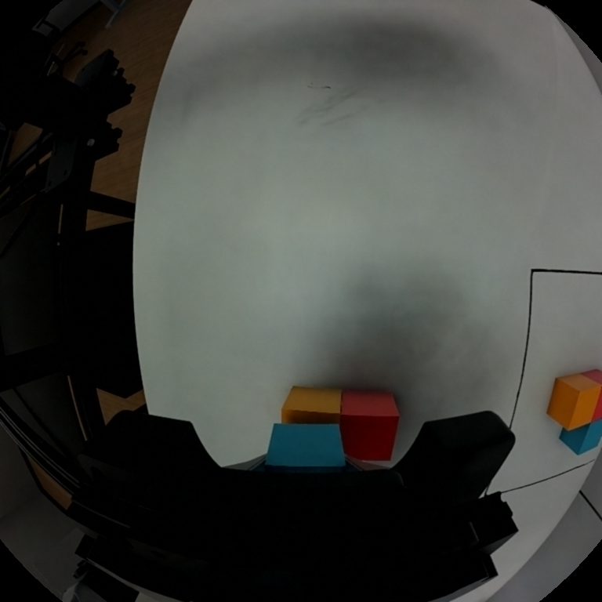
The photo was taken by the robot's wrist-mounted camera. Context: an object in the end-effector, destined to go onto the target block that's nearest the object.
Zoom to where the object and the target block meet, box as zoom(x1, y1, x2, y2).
zoom(270, 370, 370, 470)
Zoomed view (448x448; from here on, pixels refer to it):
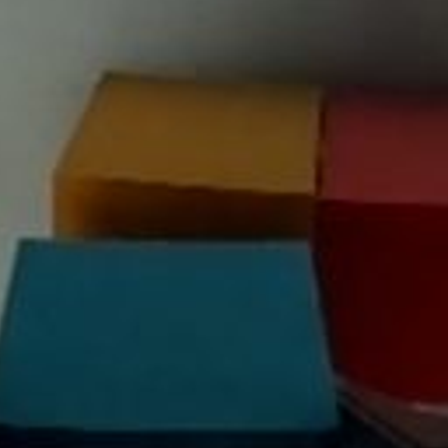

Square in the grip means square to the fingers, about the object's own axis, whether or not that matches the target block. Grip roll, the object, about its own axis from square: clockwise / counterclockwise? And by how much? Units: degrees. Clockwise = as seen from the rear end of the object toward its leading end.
0 degrees

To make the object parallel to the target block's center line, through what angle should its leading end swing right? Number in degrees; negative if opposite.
8

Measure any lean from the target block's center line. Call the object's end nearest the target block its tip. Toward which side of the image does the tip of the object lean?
Left

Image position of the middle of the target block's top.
(176, 290)

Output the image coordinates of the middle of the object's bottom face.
(161, 350)

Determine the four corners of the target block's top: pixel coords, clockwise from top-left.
(50, 169), (315, 193), (295, 396), (52, 370)

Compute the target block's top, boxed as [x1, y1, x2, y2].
[50, 169, 315, 396]

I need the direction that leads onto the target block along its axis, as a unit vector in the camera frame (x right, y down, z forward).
[0.17, -0.09, 0.98]

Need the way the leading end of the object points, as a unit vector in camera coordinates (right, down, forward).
[0.03, -0.12, 0.99]

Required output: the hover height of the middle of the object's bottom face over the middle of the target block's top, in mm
16.6

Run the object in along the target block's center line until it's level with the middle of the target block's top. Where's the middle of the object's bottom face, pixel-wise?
(177, 289)
